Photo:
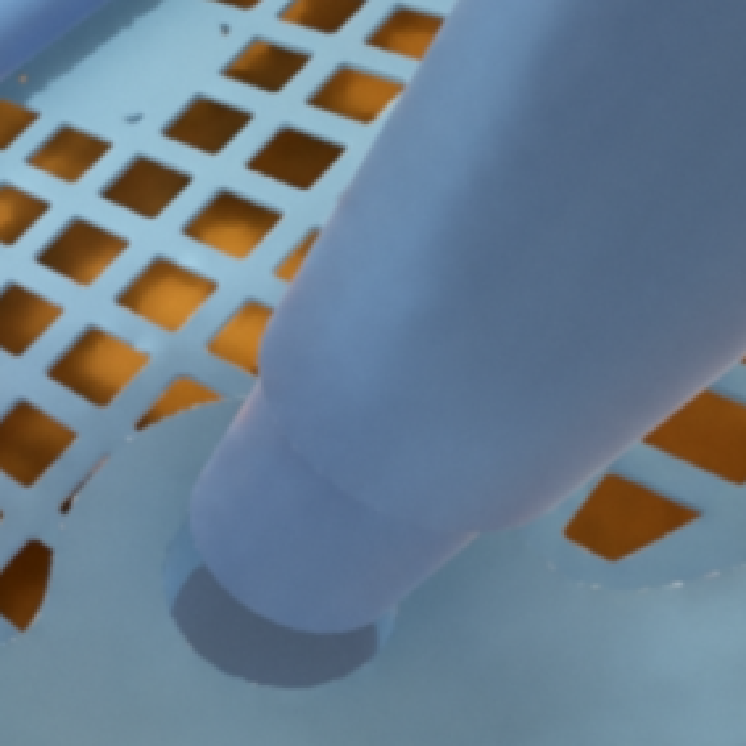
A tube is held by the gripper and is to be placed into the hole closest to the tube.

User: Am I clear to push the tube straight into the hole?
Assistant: Not yet. Swing the tube's rear end 18° left and 8° toward the camera, pivoting on its lower end. Shift the tube 0.7 mm left and 2.6 mm toward the camera. Then push it straight in.

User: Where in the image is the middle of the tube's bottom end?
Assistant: (291, 538)

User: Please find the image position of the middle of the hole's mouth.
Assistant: (277, 580)

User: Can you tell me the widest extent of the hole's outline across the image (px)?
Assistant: 237

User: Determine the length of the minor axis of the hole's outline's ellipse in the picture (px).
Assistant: 199

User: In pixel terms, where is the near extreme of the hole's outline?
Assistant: (262, 684)

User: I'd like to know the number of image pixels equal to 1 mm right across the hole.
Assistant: 12.6

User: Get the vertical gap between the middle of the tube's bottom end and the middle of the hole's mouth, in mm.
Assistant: 3.3

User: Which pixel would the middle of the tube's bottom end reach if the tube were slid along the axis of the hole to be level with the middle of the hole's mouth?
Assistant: (289, 555)

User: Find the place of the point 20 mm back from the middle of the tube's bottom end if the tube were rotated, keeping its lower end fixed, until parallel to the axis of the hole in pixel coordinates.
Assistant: (311, 407)
